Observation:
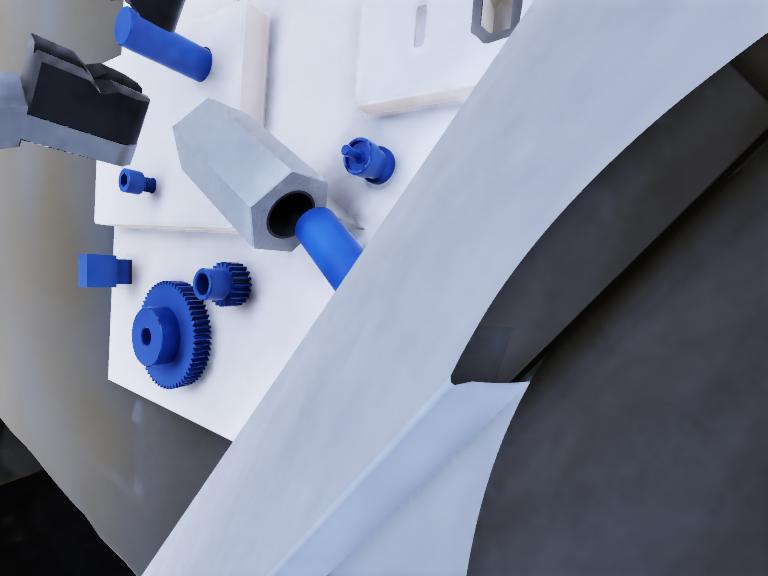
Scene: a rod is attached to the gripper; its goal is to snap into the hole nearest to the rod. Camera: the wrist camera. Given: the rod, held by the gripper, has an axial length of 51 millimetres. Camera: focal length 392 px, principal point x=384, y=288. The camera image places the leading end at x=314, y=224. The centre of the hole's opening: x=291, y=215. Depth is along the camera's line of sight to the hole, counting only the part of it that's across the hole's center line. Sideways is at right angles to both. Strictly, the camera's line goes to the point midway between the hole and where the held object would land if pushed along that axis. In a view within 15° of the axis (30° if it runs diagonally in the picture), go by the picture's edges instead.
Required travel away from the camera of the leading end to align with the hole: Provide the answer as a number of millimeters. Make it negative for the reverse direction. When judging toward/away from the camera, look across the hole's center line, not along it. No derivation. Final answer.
-6.4
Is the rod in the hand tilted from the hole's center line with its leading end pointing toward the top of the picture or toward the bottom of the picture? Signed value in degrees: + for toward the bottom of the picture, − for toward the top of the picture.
-6.6
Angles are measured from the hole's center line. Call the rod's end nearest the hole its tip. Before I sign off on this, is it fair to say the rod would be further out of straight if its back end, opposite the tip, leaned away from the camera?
No
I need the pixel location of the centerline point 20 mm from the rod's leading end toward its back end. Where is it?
x=343, y=262
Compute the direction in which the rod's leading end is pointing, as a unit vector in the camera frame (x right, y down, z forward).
[-0.54, -0.66, 0.53]
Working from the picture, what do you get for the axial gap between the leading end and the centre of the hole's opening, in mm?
4.1 mm
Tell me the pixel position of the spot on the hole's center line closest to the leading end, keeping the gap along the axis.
x=299, y=222
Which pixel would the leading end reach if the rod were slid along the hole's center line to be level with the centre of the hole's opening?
x=307, y=217
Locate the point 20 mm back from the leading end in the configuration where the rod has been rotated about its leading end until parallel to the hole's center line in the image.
x=352, y=260
